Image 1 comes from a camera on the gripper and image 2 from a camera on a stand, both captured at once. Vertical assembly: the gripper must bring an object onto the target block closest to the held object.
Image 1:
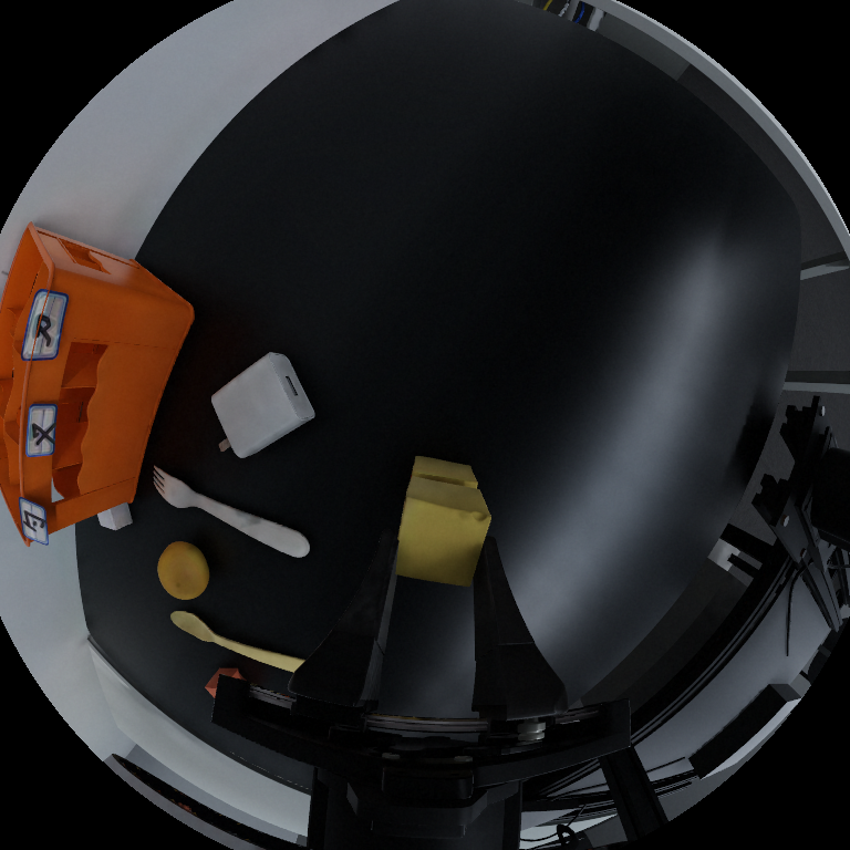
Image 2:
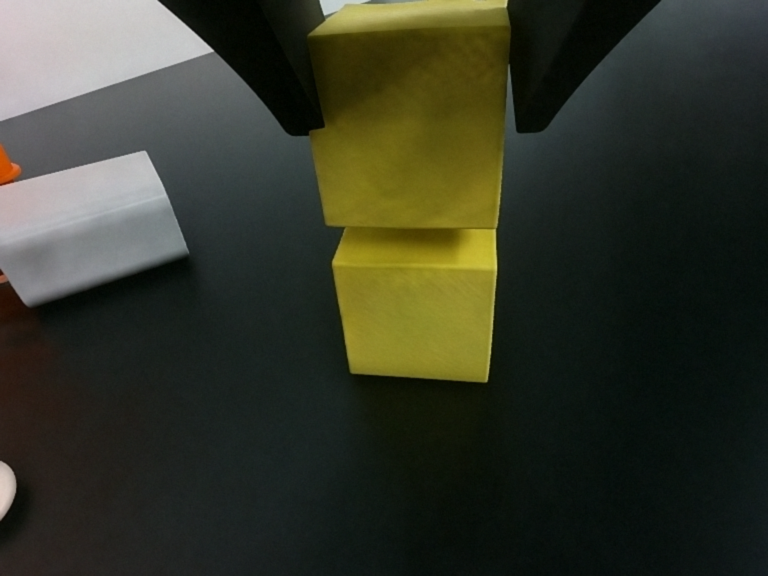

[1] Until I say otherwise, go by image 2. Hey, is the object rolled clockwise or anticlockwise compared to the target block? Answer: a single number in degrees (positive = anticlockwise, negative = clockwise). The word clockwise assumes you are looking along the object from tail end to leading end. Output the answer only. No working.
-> 0

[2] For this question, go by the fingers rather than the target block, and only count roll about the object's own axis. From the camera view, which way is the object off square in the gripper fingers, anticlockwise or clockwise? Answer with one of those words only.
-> clockwise

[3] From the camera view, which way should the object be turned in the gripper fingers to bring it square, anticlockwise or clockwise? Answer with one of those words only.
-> anticlockwise
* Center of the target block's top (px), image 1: (438, 508)
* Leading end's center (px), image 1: (439, 515)
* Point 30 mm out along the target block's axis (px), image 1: (439, 533)
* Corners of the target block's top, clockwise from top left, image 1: (412, 470), (478, 483), (463, 543), (400, 531)
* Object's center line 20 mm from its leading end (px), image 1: (439, 532)
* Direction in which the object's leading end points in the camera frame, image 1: [0.04, -0.10, 0.99]
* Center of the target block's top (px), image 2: (419, 221)
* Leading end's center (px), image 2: (418, 189)
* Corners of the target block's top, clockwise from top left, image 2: (360, 187), (494, 188), (496, 266), (328, 261)
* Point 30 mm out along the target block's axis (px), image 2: (414, 85)
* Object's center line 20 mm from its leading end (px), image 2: (415, 96)
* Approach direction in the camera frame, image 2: [0.07, 0.79, 0.61]
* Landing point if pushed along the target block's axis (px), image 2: (419, 222)
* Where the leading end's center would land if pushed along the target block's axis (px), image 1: (438, 509)
